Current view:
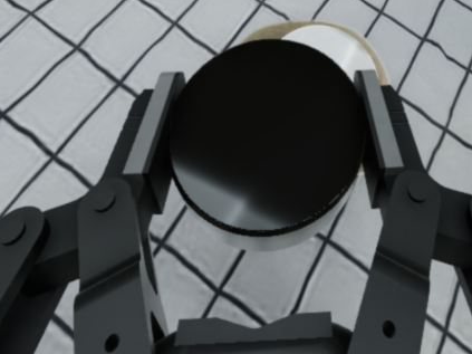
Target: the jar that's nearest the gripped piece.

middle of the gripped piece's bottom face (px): (269, 141)
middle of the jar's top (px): (321, 81)
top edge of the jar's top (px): (321, 24)
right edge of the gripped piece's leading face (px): (358, 138)
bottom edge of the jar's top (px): (322, 148)
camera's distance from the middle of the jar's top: 17.5 cm
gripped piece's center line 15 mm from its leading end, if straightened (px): (273, 138)
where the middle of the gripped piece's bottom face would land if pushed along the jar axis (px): (266, 144)
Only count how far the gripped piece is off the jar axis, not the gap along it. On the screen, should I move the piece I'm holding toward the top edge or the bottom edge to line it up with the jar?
top
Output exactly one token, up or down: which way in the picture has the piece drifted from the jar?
down
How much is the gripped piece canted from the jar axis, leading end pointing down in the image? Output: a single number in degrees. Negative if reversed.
19
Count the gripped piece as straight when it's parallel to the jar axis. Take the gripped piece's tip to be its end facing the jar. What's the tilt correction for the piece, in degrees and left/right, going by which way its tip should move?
6° left
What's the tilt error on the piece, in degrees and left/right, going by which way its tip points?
6° right
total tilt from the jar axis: 20 degrees
